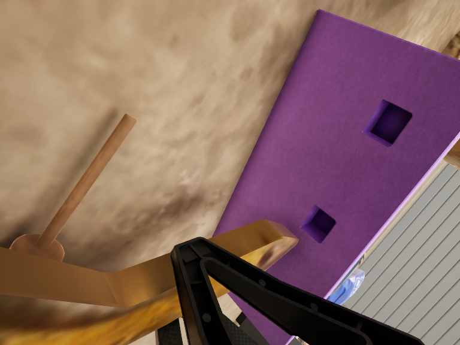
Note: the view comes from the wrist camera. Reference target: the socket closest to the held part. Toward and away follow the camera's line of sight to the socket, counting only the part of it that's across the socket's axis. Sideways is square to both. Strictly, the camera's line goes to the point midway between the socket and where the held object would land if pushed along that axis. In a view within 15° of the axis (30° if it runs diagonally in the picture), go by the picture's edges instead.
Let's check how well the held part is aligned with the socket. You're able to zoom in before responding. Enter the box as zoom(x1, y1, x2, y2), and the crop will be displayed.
zoom(220, 170, 350, 300)
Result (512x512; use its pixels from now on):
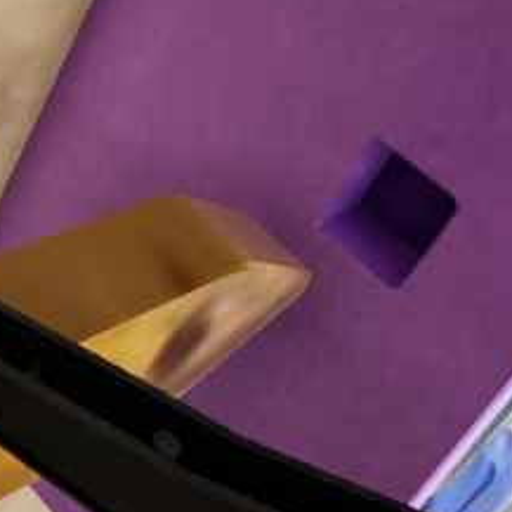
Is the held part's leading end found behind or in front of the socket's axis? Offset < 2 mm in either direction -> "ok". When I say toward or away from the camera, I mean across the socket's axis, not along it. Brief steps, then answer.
Leading end at (279, 249), socket at (385, 214)
Gap along the axis ≈ 13.2 mm
Pushed straight in, it lands at (323, 226)
Its miss has a component of 60.0 px away from the viewer
Scale that way ≈ 5.62 px/mm
Offset = 60.0 / 5.62 = 10.7 mm
Final answer: Behind
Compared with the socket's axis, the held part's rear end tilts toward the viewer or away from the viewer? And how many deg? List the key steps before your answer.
If it were straight, the held part would be seen about 35° from end-on
It's seen about 40° from end-on
Its rear end leans 40 - 35 = 5° away from the viewer, so its leading end points toward the viewer
Final answer: 5° away
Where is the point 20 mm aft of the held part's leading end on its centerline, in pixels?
(193, 289)
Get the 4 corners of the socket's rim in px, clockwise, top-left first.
(375, 135), (461, 202), (396, 293), (316, 225)
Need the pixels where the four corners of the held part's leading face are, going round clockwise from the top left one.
(251, 209), (319, 271), (308, 289), (242, 227)
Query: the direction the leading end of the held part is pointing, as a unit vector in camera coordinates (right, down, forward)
[0.73, -0.13, 0.67]
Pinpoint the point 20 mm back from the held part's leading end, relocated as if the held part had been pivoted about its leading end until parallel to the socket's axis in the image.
(203, 288)
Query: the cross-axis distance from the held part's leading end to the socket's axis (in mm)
11.1
